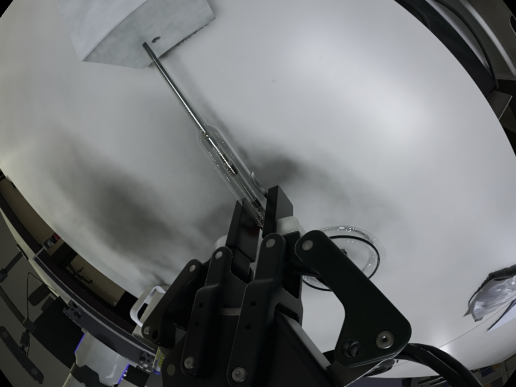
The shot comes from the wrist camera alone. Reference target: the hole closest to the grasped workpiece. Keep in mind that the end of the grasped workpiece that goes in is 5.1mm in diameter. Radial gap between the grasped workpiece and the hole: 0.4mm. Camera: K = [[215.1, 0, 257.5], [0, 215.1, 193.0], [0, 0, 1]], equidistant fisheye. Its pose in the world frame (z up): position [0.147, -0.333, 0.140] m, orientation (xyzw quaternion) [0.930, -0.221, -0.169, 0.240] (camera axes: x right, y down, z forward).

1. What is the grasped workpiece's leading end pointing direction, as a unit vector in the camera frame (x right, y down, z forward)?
[-0.51, -0.74, -0.43]
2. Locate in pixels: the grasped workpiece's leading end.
(143, 43)
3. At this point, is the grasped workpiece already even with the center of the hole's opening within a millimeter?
yes
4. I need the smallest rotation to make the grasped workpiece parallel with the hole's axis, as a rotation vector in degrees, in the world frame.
[-5, 0, -1]
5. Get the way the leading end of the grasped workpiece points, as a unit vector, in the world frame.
[-0.01, 1.00, 0.08]
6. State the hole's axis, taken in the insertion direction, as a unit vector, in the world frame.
[0.00, 1.00, 0.00]
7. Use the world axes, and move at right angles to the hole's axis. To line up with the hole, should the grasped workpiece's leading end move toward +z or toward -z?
-z
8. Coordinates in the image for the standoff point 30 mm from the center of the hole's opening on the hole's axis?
(180, 78)
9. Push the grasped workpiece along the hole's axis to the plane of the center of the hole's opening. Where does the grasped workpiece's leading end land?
(143, 42)
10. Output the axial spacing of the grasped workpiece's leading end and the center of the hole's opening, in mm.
1
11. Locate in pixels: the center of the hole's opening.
(156, 39)
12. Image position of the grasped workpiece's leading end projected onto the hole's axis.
(156, 40)
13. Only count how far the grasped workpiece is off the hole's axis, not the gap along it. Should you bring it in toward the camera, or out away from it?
Out away from it
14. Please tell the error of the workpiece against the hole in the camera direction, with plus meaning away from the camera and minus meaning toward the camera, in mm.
-6 mm
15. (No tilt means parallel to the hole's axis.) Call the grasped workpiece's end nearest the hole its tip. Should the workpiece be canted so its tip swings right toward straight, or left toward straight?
Right
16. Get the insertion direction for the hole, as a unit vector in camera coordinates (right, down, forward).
[-0.49, -0.79, -0.37]
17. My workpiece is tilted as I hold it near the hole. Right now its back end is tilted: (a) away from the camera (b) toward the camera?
a
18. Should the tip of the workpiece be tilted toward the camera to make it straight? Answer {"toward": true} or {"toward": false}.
{"toward": false}
